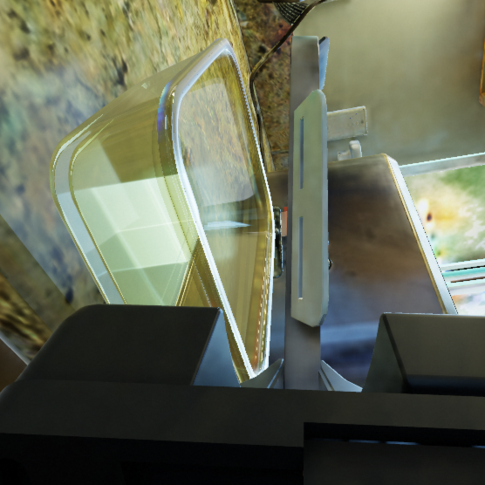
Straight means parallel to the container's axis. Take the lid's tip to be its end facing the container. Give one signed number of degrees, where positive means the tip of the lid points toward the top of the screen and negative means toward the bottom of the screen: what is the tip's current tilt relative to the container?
10
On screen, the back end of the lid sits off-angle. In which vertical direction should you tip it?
Up
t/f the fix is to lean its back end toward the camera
true
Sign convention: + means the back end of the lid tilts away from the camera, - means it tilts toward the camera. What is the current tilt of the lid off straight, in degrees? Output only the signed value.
+4
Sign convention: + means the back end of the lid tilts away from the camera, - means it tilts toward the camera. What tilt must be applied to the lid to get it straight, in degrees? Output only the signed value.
-4
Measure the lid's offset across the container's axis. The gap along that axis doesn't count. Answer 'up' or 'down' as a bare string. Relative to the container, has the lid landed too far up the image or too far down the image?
down
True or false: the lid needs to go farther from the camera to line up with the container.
False
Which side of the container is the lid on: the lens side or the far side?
the far side
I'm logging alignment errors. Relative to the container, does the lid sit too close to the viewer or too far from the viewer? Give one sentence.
It sits too far from the viewer.
